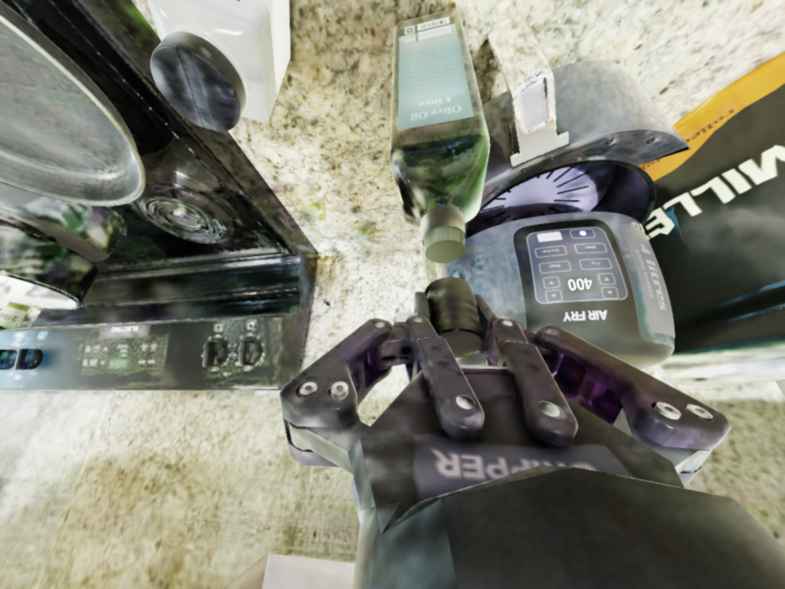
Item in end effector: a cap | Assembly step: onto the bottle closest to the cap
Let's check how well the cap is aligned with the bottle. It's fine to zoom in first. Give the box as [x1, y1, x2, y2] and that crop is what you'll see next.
[310, 180, 520, 390]
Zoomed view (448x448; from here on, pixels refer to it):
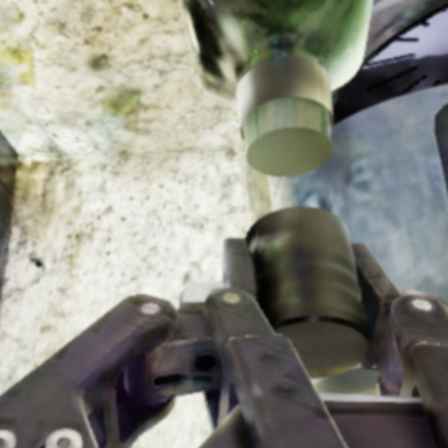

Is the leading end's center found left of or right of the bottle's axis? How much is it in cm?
0.02 cm left

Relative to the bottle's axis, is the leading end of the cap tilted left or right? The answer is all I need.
Left

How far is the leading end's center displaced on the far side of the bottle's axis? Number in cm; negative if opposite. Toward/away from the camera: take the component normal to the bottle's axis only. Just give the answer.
0.07

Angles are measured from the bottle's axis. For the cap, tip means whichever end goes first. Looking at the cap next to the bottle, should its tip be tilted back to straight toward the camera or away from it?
Its tip should be tilted back toward the camera.

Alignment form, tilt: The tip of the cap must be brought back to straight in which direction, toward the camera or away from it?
The tip must be brought back 15° toward the camera.

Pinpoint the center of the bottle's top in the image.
[288, 153]

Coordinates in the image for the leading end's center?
[295, 242]

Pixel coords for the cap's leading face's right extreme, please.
[348, 237]

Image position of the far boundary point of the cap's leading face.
[298, 273]

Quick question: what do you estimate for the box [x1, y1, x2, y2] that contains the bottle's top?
[245, 126, 332, 176]

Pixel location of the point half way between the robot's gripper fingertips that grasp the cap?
[290, 268]

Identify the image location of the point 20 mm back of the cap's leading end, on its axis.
[302, 297]

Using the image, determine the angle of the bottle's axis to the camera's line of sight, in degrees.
55

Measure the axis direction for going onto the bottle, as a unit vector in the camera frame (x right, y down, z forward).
[0.02, -0.90, 0.44]

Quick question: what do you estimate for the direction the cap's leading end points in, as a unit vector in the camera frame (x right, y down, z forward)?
[0.05, -0.75, 0.66]

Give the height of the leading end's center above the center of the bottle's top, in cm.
3.18

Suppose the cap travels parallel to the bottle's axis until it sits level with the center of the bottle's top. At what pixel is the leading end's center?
[287, 154]

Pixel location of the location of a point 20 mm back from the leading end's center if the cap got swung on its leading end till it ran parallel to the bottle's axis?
[301, 305]
